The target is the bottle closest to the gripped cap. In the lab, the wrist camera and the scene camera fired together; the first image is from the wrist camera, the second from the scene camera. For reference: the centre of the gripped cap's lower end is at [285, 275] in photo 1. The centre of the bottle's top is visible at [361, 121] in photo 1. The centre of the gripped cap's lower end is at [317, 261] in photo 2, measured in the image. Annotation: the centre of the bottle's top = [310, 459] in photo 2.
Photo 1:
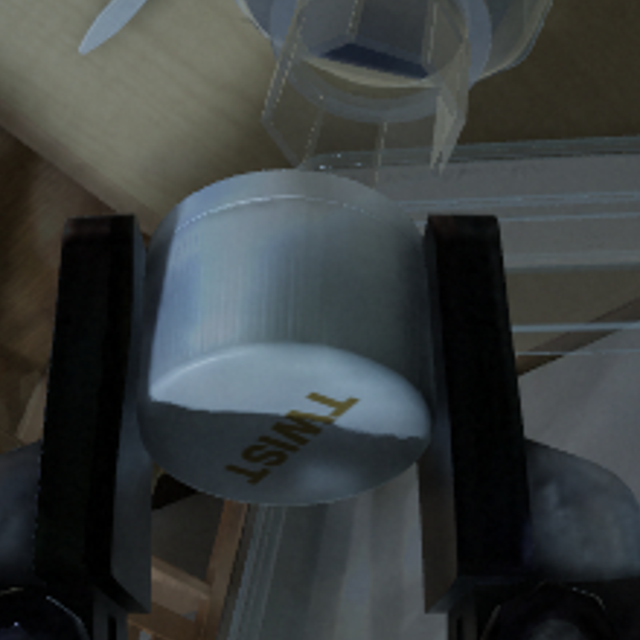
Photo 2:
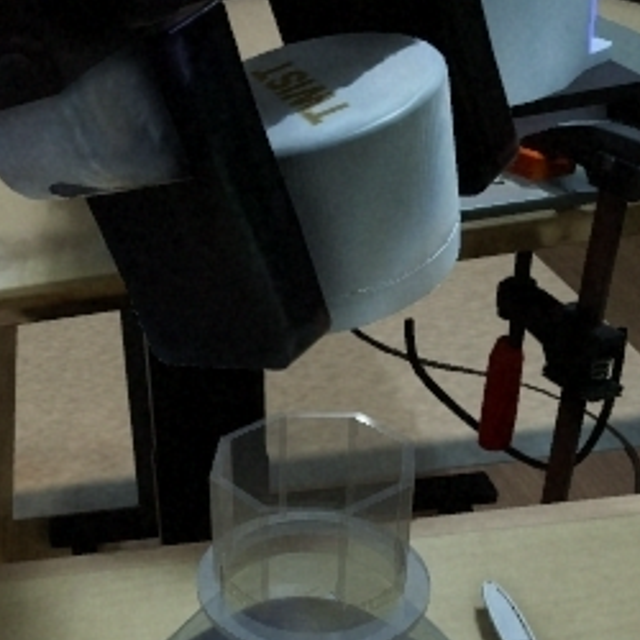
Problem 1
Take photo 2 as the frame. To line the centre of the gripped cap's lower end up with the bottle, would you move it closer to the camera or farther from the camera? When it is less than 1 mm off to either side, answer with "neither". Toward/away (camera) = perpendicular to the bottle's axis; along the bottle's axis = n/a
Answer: closer
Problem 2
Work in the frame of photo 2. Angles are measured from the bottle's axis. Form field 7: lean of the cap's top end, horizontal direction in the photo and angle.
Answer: Left, 6°
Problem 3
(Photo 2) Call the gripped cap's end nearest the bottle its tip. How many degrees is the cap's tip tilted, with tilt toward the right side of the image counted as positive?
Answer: 6°
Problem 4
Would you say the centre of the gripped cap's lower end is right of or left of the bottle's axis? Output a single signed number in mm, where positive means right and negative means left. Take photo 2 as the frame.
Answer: 0.3
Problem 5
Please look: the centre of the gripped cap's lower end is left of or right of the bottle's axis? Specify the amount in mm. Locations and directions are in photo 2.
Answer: right, 0.3 mm
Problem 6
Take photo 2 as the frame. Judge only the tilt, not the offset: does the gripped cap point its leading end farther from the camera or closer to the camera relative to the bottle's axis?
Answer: farther
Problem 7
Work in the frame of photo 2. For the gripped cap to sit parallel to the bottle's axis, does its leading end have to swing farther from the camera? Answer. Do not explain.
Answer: no
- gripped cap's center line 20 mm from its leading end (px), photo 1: [282, 426]
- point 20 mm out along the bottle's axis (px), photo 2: [313, 320]
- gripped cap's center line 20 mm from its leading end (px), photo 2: [300, 103]
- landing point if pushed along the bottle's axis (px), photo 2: [313, 435]
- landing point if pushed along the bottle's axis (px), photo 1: [320, 136]
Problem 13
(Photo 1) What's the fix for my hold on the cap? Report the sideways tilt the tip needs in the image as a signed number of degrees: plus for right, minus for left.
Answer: 10°
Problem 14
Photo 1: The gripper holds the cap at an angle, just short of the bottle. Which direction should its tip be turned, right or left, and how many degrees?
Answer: Right, 10 degrees
